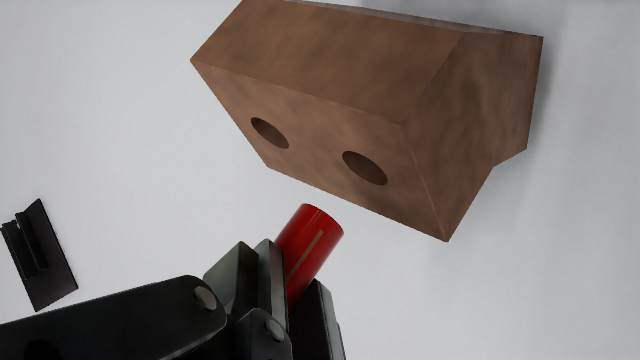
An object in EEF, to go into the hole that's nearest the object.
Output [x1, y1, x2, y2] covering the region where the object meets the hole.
[240, 100, 460, 320]
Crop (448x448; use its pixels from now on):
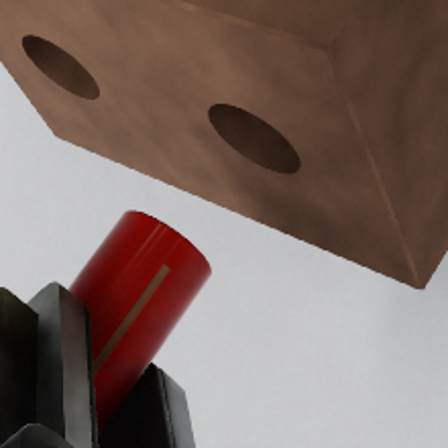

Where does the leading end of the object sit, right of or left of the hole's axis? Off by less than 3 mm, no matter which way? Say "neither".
neither

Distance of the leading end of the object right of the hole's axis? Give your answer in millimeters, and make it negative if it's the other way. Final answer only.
-2

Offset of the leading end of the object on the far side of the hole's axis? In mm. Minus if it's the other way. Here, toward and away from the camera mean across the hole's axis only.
-3

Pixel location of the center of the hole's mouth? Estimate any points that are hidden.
(253, 139)

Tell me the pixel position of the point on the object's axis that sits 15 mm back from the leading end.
(108, 327)

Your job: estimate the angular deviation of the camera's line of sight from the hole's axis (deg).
68°

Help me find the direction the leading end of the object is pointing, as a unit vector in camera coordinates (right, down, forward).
[0.56, -0.76, 0.32]

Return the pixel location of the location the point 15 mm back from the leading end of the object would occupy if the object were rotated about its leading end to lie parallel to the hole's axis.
(108, 327)

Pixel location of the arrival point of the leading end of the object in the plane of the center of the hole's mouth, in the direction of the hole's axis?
(249, 126)
